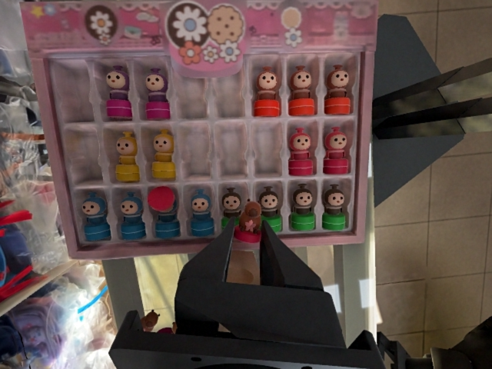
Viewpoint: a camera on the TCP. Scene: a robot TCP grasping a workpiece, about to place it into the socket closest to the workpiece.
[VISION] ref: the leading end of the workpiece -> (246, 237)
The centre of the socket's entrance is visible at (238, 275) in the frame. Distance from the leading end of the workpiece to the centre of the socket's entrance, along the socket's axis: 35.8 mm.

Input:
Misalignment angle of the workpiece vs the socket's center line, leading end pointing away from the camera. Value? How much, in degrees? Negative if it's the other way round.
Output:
+1
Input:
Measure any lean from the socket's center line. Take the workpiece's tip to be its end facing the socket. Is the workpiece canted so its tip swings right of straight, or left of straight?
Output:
Left
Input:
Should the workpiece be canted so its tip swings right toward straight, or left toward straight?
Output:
Right
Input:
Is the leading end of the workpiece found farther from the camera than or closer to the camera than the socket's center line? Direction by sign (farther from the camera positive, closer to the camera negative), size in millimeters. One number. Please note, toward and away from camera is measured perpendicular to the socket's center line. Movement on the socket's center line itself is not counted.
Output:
-2.5
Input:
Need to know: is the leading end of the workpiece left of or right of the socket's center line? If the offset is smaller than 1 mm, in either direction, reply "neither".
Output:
Right
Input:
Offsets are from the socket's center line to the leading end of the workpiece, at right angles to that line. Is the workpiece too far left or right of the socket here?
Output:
right
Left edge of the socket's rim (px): (222, 273)
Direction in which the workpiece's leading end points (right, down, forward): [-0.19, 0.97, 0.17]
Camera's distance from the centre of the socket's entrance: 20.0 cm
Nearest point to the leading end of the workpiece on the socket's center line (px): (243, 235)
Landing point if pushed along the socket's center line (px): (241, 278)
